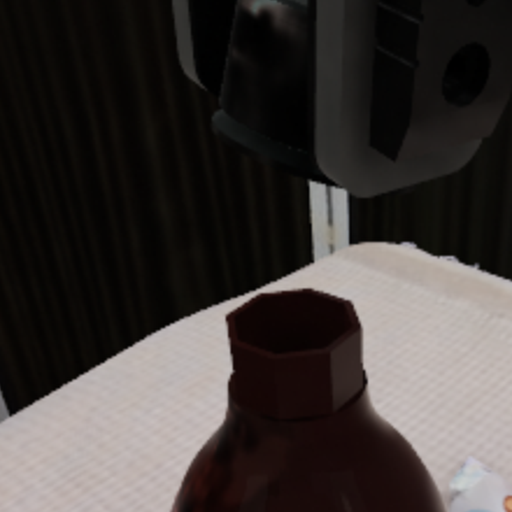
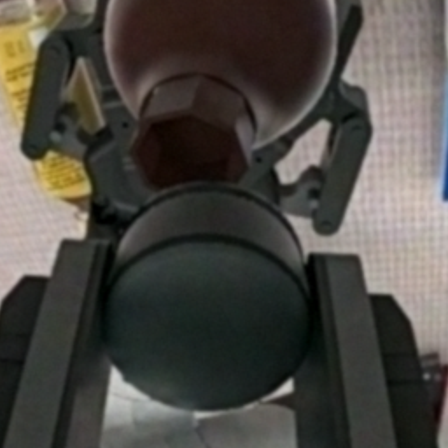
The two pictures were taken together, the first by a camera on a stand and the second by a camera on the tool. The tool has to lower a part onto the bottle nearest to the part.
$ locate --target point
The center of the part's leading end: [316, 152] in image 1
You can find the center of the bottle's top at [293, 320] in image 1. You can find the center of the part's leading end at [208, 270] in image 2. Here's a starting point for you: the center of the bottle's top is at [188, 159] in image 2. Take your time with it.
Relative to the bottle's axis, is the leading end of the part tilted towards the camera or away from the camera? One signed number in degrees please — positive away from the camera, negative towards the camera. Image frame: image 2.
18
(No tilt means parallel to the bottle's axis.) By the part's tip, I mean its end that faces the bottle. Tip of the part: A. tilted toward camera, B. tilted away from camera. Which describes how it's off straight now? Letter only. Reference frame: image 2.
B
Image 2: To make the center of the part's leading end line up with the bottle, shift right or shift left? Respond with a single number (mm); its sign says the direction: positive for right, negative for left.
-7.2
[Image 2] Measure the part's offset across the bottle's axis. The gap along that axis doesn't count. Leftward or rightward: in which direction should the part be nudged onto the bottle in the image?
Leftward
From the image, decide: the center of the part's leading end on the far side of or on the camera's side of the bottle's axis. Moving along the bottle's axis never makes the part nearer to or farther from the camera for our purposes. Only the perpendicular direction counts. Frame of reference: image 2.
Camera's side
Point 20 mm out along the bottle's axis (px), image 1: [284, 206]
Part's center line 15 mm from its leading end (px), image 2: [206, 325]
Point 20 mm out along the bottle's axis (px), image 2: [171, 229]
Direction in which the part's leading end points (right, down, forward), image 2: [0.05, -0.43, 0.90]
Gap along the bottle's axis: 29.8 mm
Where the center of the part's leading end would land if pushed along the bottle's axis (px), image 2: [227, 156]
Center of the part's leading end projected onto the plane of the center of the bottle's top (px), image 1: [325, 335]
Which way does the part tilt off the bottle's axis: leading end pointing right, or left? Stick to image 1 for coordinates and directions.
Left
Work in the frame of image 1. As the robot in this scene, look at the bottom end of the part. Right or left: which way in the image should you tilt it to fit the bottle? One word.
right
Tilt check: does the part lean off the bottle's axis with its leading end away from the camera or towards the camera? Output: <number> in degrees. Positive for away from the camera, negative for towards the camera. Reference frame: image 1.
-5
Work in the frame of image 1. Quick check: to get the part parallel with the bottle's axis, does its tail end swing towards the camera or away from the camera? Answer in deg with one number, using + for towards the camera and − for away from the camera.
5
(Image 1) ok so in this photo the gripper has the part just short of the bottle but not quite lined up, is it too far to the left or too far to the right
too far to the right
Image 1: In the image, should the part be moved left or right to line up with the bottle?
Left
